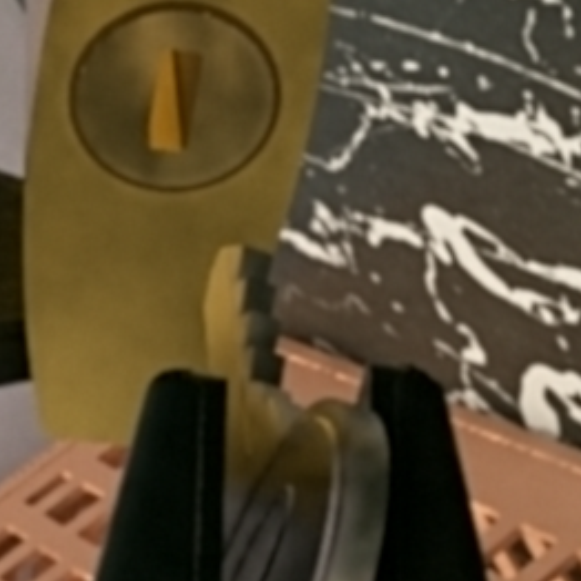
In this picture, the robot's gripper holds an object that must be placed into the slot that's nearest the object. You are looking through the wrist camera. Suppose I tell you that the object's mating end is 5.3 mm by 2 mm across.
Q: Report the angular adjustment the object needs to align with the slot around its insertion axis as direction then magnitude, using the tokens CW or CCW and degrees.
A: CCW 11
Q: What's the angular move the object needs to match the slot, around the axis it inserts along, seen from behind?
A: 11 degrees counterclockwise
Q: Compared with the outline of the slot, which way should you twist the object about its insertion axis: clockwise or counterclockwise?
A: Twist it counterclockwise.
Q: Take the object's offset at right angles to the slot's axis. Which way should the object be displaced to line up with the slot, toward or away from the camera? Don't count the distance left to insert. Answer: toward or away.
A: toward
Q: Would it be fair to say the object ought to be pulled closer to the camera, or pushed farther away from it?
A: pulled
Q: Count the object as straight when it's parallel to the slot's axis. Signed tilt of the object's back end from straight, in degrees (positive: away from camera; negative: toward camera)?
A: -3°
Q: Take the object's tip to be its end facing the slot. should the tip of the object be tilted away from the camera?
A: no
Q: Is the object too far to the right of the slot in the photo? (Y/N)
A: Y
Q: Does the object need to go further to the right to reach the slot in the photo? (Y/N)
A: N
